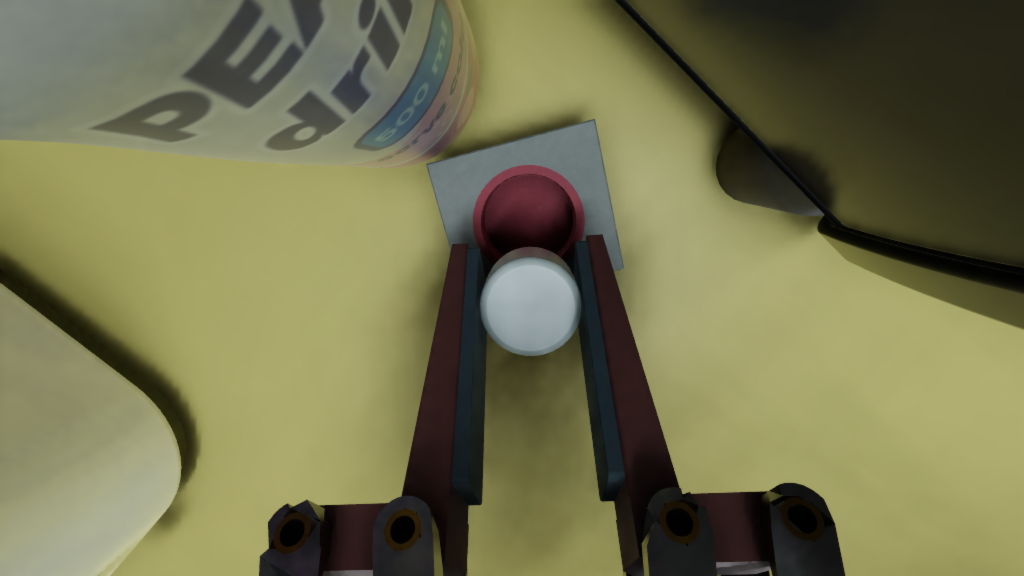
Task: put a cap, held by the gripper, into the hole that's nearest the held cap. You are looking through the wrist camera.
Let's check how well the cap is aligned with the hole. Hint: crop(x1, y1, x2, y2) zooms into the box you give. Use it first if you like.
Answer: crop(370, 150, 720, 500)
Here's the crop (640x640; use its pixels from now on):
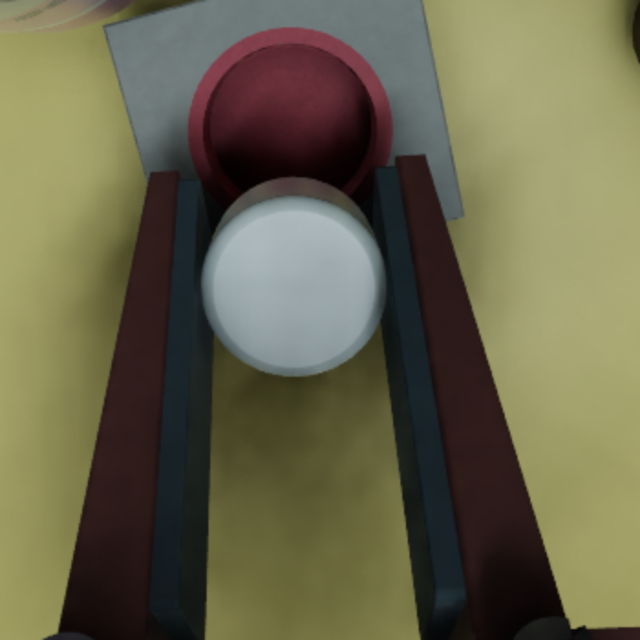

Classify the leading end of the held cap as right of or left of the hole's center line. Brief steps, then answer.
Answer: Leading end at [293, 259], hole at [289, 133]
Gap along the axis ≈ 17.5 mm
Pushed straight in, it lands at [294, 235]
Its miss has a component of 5.8 px right
Scale that way ≈ 5.61 px/mm
Offset = 5.8 / 5.61 = 1.0 mm
Answer: right

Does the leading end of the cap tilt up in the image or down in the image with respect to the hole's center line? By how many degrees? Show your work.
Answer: Leading end at [293, 259]
20 mm back along its center line: [293, 290]
If it were straight, that would be at [292, 294]
The difference has a component of 4.4 px up in the image
At about 7.1 px/mm, that's 4.4 / 7.1 = 0.6 mm
Its back end leans asin(0.6 / 20) = 2° that way, so its leading end points down in the image
Answer: down, 2°

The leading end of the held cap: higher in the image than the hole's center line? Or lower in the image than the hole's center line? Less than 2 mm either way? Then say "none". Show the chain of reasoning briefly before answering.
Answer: Leading end at [293, 259], hole at [289, 133]
Gap along the axis ≈ 17.5 mm
Pushed straight in, it lands at [294, 235]
Its miss has a component of 102.1 px down in the image
Scale that way ≈ 5.56 px/mm
Offset = 102.1 / 5.56 = 18.4 mm
Answer: lower

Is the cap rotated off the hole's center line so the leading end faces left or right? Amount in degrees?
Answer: 0°

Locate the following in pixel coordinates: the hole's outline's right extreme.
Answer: [377, 133]

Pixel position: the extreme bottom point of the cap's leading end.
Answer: [292, 338]
